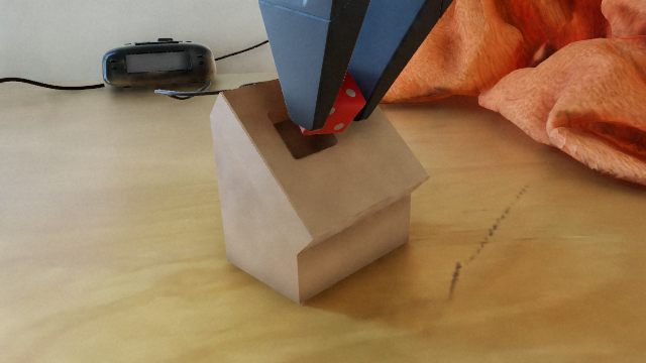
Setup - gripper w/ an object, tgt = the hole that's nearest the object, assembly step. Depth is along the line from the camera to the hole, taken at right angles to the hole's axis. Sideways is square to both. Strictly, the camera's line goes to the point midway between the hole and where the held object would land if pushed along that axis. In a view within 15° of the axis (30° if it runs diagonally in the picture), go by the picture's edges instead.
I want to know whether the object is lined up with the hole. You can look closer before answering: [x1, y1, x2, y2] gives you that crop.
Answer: [250, 50, 390, 190]
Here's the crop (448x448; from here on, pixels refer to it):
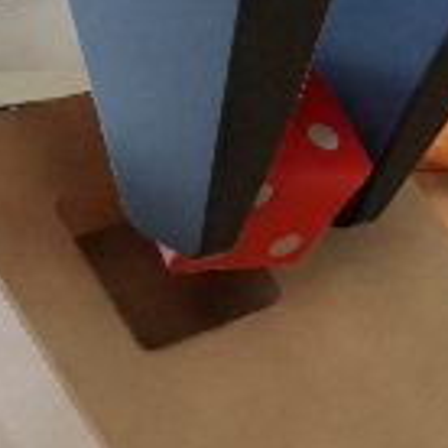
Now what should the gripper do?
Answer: Swing the object's rear end 4° to the near side, pivoting on its leading end. Roll it 13° counterclockwise, as seen from its rear end. Shift the object 4.8 mm to the near side. Then guide it straight in.
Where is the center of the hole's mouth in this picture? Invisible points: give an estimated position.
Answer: (171, 251)
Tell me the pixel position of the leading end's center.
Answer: (207, 211)
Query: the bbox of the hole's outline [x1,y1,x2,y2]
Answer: [44, 158, 291, 354]
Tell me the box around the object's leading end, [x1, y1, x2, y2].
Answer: [110, 152, 302, 276]
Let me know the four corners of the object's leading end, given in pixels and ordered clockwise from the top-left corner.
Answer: (110, 153), (243, 152), (302, 267), (167, 276)
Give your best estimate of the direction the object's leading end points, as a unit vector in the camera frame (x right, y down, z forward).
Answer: [-0.45, 0.53, 0.72]
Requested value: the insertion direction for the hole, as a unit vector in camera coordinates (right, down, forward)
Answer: [-0.43, 0.49, 0.76]
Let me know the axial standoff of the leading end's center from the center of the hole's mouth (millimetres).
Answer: 2.4 mm
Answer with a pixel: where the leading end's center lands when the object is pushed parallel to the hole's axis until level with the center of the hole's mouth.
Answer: (197, 225)
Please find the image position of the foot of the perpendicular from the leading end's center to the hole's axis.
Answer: (181, 236)
